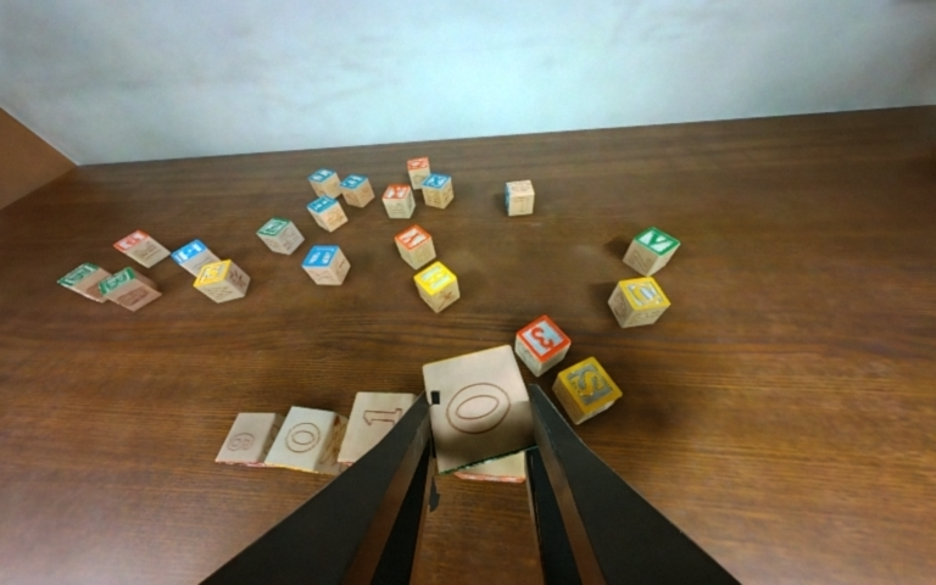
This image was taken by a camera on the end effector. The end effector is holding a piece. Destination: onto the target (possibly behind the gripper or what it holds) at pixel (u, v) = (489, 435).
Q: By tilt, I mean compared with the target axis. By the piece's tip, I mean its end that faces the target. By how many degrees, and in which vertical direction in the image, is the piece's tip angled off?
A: 4° up

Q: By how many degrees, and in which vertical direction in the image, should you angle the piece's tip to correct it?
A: 4° down

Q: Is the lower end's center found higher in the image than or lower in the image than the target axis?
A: Higher

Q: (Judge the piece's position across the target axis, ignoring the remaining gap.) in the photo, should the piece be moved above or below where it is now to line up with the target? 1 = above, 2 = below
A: 2

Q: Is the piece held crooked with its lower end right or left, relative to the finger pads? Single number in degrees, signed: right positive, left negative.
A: -1

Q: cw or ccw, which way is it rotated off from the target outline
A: ccw

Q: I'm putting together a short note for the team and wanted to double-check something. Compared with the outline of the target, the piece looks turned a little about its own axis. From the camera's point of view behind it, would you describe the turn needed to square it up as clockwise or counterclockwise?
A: Clockwise

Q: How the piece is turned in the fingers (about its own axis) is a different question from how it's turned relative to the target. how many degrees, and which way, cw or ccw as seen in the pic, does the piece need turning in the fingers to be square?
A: 15° cw

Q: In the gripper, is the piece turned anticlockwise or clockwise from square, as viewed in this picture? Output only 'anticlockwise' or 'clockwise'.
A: anticlockwise
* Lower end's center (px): (477, 418)
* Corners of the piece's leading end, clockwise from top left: (432, 388), (501, 371), (527, 451), (447, 474)
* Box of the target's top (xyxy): [453, 398, 526, 479]
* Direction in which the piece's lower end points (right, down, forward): [0.01, 0.55, 0.83]
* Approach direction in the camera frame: [0.09, 0.60, 0.79]

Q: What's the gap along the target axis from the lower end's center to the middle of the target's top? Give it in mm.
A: Hard to tell from nearly end-on: probably 10 to 24 mm. A side view would settle it.
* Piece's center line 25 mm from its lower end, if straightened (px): (471, 399)
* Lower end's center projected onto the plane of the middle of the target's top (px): (479, 429)
